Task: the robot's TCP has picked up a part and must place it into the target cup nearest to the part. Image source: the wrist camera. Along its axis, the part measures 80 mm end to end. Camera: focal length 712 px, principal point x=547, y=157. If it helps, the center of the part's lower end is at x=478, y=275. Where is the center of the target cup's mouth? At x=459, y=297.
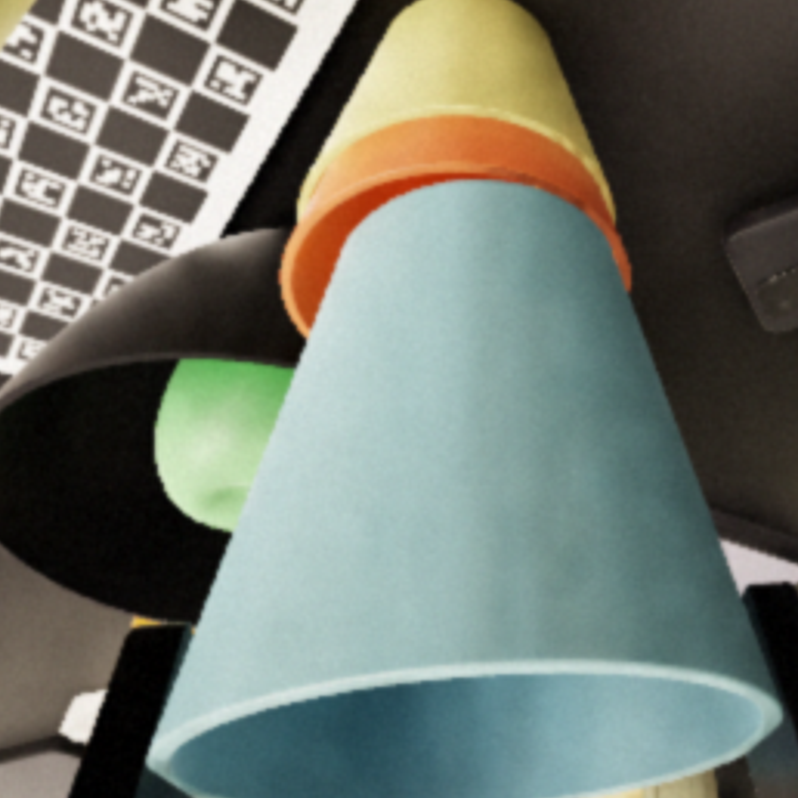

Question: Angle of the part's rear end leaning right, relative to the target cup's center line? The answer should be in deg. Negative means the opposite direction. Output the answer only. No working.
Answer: 1
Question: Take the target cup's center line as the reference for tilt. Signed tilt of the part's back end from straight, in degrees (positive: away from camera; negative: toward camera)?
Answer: +2°
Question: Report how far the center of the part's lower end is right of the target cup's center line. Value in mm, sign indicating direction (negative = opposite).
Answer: 4.1
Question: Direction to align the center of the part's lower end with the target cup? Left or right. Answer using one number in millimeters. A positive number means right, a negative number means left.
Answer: -4.1
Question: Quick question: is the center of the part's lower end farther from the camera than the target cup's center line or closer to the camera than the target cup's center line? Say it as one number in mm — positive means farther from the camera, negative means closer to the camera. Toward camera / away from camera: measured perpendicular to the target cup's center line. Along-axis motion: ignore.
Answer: -11.3
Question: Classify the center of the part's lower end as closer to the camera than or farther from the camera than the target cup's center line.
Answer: Closer
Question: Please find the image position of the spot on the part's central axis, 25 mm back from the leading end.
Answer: x=478, y=378
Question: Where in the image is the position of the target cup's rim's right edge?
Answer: x=618, y=299
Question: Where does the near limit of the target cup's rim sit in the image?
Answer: x=462, y=172
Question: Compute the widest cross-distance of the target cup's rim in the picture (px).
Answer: 326
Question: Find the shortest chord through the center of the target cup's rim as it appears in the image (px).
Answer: 214
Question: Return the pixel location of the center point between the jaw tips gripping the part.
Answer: x=475, y=564
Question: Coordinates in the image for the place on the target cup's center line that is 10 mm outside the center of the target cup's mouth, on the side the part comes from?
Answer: x=457, y=333
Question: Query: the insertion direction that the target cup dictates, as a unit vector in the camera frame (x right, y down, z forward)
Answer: [-0.06, -0.62, 0.78]
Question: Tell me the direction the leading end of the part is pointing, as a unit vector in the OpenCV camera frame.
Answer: [-0.07, -0.65, 0.76]
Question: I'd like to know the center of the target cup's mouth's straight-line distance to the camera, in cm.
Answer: 16.5 cm
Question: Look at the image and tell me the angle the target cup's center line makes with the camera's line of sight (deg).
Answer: 50
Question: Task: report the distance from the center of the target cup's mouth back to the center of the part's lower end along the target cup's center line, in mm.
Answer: 3.6
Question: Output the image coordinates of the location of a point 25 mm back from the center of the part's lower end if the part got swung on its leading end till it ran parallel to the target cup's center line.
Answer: x=476, y=376
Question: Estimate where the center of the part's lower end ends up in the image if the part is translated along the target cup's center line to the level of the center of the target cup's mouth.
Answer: x=479, y=262
